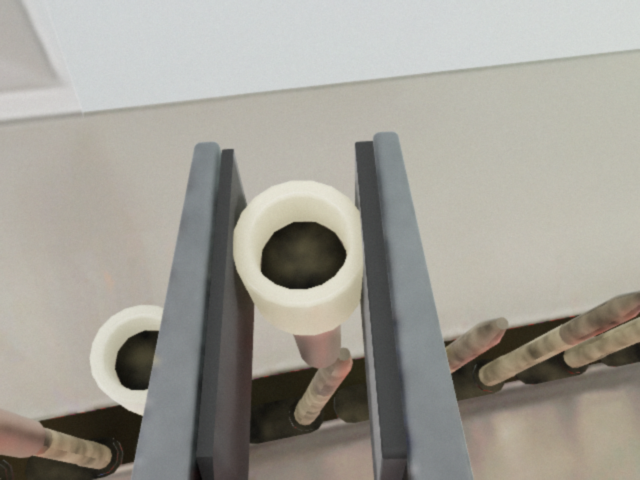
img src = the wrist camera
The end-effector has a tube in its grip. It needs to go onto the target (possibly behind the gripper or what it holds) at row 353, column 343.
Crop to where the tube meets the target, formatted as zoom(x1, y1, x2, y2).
zoom(250, 290, 360, 400)
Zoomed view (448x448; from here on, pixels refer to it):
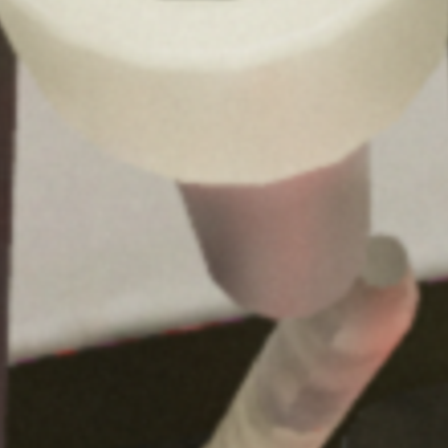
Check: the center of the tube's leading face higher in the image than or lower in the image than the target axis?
higher
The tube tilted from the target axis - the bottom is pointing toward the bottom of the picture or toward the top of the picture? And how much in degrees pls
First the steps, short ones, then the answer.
Bottom at x=285, y=233
50 mm back along its center line: x=250, y=47
If it were straight, that would be at x=382, y=20
The difference has a component of 28.5 px toward the bottom of the picture
At about 18.39 px/mm, that's 28.5 / 18.39 = 1.5 mm
Its upper end leans asin(1.5 / 50) = 2° that way, so its bottom points toward the top of the picture
=> 2 degrees up
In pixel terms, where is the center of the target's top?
x=382, y=260
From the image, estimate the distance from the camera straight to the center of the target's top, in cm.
18.4 cm
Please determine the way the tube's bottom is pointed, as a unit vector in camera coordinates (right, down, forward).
[0.04, 0.36, 0.93]
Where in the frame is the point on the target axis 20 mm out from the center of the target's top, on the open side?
x=424, y=195
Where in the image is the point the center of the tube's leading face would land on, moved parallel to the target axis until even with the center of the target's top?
x=278, y=248
